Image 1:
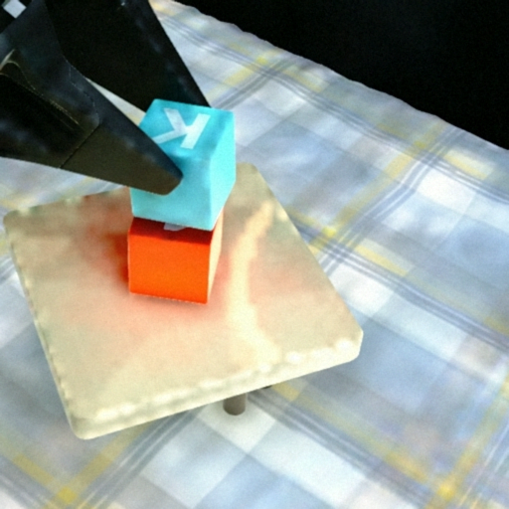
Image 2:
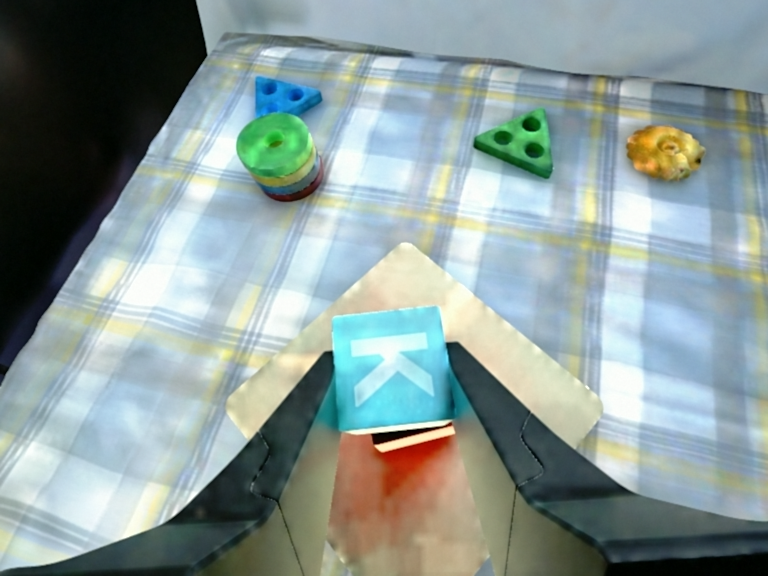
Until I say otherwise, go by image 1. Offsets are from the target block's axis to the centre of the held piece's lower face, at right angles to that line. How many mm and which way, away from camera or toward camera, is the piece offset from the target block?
3.0 mm away from the camera.

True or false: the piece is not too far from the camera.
False

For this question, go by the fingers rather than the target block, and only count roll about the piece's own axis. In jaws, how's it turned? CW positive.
-2°

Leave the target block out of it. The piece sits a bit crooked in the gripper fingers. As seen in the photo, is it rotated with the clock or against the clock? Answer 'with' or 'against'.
against

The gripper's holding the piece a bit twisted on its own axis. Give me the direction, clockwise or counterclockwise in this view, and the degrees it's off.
Counterclockwise, 2°

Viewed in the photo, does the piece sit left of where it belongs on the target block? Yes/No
No

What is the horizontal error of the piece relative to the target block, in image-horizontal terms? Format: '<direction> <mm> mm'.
right 2.8 mm

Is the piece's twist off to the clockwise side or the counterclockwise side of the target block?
clockwise

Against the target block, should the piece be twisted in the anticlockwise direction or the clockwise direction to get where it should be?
anticlockwise

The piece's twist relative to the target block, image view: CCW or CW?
CW

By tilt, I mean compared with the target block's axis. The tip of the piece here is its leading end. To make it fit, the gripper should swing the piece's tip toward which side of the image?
Left
